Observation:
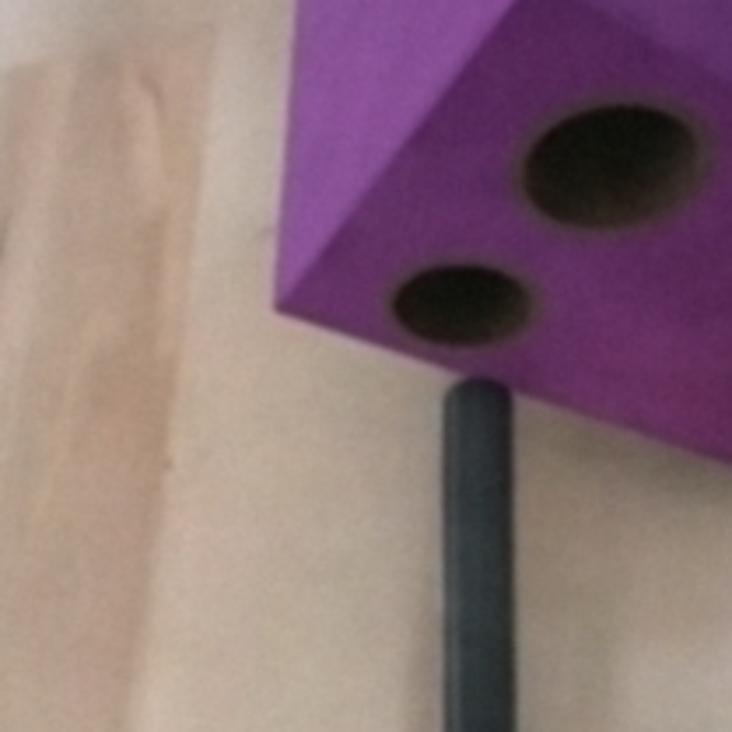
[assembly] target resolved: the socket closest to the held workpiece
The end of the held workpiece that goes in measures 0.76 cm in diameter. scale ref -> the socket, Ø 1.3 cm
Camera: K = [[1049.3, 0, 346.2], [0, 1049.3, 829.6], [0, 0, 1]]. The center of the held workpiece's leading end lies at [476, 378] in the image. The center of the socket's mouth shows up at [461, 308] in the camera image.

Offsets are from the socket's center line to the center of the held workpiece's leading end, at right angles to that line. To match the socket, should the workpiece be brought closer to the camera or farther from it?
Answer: Closer

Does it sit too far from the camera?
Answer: Yes.

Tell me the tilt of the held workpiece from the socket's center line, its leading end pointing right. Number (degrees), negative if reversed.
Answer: -4

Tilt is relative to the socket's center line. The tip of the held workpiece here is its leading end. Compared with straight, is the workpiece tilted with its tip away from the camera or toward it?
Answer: It's tilted with its tip toward the camera.

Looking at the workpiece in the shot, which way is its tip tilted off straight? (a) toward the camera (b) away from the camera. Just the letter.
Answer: a

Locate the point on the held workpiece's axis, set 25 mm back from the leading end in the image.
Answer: [478, 642]

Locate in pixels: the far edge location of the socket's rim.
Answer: [459, 346]

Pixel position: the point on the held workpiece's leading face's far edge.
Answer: [475, 390]

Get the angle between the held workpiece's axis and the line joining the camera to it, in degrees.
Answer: 71 deg

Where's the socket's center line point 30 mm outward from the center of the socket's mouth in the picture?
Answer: [441, 621]

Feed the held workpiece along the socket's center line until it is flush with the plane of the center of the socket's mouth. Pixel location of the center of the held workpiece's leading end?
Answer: [479, 325]

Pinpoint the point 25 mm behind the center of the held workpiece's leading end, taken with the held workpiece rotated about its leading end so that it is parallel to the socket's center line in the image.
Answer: [460, 634]

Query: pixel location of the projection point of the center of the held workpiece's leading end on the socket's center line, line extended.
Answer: [458, 362]
